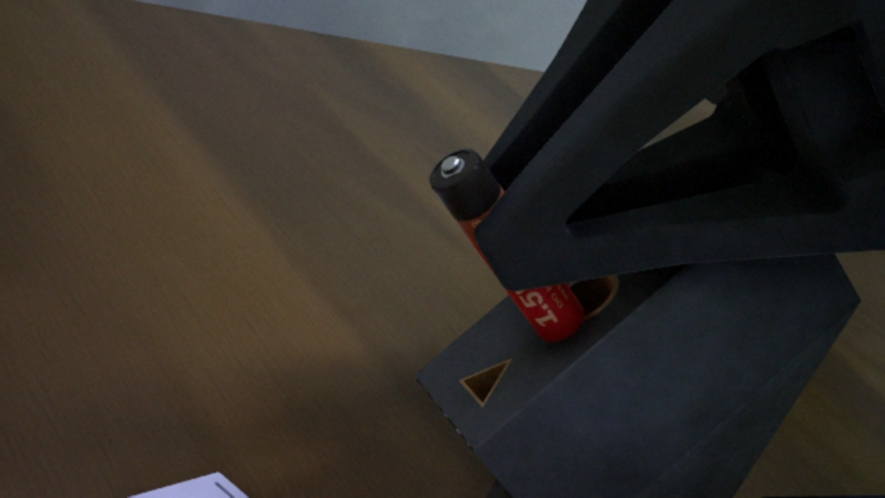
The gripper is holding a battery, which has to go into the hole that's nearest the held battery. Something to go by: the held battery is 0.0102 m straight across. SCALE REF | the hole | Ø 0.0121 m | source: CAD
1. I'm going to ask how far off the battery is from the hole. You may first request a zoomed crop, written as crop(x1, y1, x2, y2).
crop(450, 220, 640, 410)
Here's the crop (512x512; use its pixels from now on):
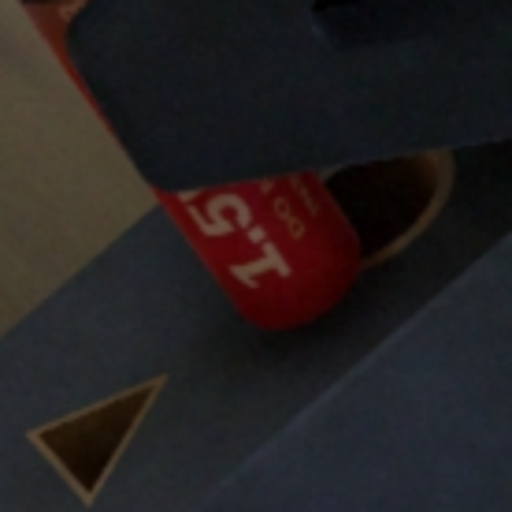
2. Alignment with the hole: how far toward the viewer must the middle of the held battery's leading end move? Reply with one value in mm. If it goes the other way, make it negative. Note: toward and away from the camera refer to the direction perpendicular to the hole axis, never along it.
-3.9
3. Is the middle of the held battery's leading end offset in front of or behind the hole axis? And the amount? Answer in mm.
3.9 mm in front
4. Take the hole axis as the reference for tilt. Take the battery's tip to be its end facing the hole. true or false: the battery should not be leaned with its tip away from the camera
true
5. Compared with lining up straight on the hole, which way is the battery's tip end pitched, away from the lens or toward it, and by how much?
Away from the lens, 6°
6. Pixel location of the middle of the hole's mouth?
(366, 204)
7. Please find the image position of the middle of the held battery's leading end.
(301, 278)
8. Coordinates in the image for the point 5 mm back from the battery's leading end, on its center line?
(270, 234)
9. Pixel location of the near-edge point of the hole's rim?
(394, 241)
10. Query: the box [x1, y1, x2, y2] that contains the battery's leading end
[239, 224, 364, 333]
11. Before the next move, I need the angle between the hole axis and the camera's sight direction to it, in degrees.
57
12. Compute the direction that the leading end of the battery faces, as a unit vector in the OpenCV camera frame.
[0.50, 0.67, 0.55]
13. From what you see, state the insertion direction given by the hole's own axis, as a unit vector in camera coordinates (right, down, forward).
[0.54, 0.70, 0.46]
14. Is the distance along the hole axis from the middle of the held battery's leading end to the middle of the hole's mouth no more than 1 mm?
Yes
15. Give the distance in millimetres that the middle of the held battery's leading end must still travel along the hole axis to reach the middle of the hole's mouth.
0.6 mm
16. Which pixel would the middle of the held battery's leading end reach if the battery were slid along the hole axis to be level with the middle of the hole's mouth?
(305, 284)
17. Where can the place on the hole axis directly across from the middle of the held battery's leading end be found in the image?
(362, 198)
